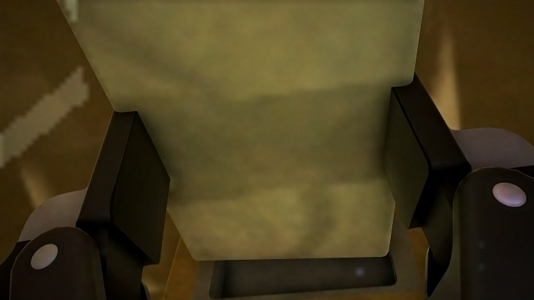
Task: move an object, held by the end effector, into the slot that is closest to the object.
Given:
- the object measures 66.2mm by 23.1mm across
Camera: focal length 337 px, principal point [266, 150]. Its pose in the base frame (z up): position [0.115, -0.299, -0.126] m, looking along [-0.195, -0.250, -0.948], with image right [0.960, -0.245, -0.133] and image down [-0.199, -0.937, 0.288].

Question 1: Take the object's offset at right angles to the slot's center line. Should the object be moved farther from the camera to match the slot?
No

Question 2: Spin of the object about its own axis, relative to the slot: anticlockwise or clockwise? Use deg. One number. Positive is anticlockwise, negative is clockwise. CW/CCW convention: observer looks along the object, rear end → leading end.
0

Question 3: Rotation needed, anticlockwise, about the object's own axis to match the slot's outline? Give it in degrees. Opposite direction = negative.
0

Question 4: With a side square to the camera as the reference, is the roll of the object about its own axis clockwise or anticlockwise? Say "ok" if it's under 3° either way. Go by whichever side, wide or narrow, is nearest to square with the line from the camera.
Clockwise

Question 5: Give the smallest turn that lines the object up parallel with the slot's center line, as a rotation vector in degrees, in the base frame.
[1, -3, 7]

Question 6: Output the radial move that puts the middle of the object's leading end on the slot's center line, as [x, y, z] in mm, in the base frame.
[0.5, -1.8, 3.9]

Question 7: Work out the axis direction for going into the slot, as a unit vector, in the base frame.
[0.00, -0.90, -0.43]

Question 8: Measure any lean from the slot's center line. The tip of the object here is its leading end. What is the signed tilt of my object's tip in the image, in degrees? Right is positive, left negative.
-7°

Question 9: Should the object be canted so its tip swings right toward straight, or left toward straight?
Right

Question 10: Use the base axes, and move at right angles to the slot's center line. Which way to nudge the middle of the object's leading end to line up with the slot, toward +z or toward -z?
+z

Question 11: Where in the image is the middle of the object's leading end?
[287, 233]

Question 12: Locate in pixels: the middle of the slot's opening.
[296, 260]

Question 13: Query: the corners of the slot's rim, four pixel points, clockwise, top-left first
[218, 242], [384, 223], [399, 284], [207, 299]

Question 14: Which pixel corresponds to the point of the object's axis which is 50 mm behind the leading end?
[266, 120]

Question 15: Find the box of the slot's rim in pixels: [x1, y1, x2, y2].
[207, 223, 399, 299]

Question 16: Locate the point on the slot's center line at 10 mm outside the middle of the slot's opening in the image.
[290, 246]

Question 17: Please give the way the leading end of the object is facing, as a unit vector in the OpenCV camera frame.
[0.15, 0.75, 0.64]

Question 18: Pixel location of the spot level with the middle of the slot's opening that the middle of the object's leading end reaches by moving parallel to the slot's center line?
[294, 250]

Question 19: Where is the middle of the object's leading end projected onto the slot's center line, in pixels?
[289, 243]

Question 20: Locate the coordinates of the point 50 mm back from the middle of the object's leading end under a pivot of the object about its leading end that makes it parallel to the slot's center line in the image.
[242, 126]
